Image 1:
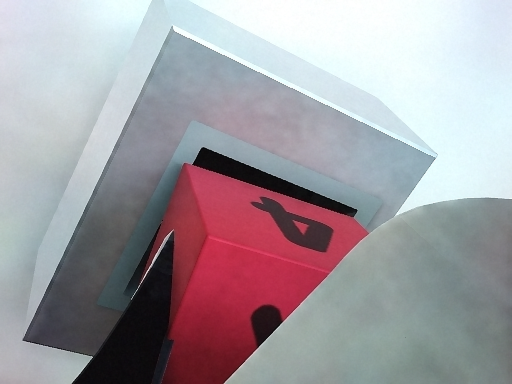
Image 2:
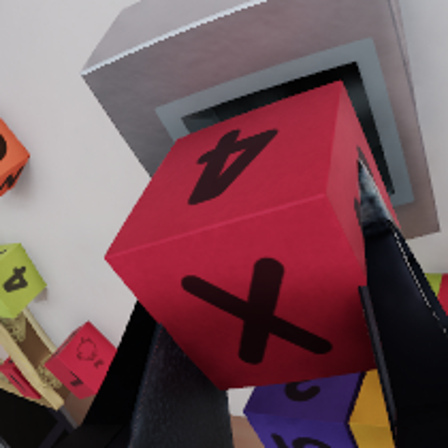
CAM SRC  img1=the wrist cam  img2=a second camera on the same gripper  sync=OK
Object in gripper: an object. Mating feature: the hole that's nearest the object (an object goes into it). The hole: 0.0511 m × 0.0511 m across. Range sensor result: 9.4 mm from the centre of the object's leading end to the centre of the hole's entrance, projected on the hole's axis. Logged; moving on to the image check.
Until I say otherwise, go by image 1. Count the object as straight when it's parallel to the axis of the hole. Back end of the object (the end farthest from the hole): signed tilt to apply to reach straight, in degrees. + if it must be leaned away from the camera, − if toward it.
12°
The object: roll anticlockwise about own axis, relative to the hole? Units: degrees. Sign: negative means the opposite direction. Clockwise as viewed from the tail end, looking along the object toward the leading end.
5
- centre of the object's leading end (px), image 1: [239, 273]
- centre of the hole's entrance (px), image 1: [241, 252]
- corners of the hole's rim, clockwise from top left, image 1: [202, 146], [358, 210], [272, 336], [122, 294]
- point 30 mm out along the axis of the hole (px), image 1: [264, 322]
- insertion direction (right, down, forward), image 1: [-0.21, -0.49, 0.84]
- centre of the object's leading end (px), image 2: [291, 183]
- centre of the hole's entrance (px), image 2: [295, 157]
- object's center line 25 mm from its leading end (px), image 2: [277, 240]
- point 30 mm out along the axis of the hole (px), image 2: [299, 232]
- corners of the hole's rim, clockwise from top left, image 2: [180, 117], [356, 60], [395, 193], [250, 232]
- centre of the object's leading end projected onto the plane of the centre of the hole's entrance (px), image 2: [290, 162]
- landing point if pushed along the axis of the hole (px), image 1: [233, 253]
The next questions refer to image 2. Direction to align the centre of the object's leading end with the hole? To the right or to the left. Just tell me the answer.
right
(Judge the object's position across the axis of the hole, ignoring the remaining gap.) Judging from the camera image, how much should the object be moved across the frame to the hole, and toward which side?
1.6 mm toward the right
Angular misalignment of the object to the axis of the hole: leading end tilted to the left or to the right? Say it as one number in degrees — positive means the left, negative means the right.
-9
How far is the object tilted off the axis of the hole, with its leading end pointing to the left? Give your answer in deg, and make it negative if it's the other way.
-9
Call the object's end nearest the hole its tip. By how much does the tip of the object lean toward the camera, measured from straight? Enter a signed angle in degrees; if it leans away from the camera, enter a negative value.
-8°
